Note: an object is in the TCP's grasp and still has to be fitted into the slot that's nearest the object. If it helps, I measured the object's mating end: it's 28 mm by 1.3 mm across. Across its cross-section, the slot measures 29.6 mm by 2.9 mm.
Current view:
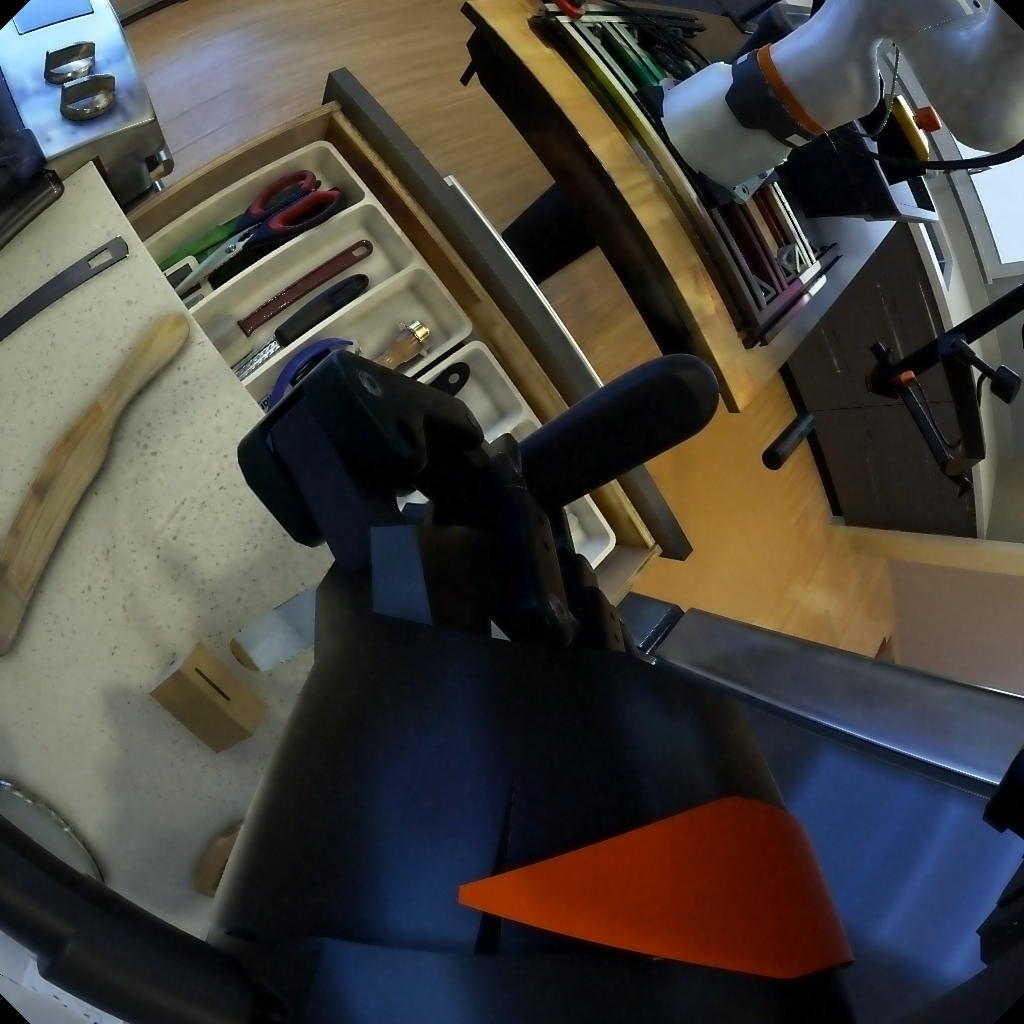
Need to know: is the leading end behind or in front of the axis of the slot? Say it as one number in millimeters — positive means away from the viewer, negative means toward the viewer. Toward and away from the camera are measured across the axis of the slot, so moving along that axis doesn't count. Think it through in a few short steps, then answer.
Leading end at [238, 660], slot at [212, 684]
Gap along the axis ≈ 22.1 mm
Pushed straight in, it lands at [220, 673]
Its miss has a component of 13.0 px away from the viewer
Scale that way ≈ 1.21 px/mm
Offset = 13.0 / 1.21 = 10.7 mm
Final answer: +10.7

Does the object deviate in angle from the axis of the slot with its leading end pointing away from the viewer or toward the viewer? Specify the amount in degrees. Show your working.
If it were straight, the object would be seen about 41° from end-on
It's seen about 34° from end-on
Its tail end leans 41 - 34 = 7° toward the viewer, so its leading end points away from the viewer
Final answer: Away, 7°

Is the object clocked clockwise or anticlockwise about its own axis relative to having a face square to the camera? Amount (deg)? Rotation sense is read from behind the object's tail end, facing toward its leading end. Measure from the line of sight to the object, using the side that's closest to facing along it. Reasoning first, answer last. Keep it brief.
Across its leading end, its midline runs from [231, 653] to [245, 668]
Square to the camera, that would run from [232, 651] to [244, 669]
So it's rolled about 14° anticlockwise
Final answer: Anticlockwise, 14°

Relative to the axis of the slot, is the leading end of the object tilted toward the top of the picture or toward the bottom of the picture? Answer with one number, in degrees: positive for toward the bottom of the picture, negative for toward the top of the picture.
-2
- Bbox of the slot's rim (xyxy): [194, 668, 230, 701]
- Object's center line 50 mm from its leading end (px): [281, 633]
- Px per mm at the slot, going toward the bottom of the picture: 1.7
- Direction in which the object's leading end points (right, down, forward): [-0.81, 0.48, 0.34]
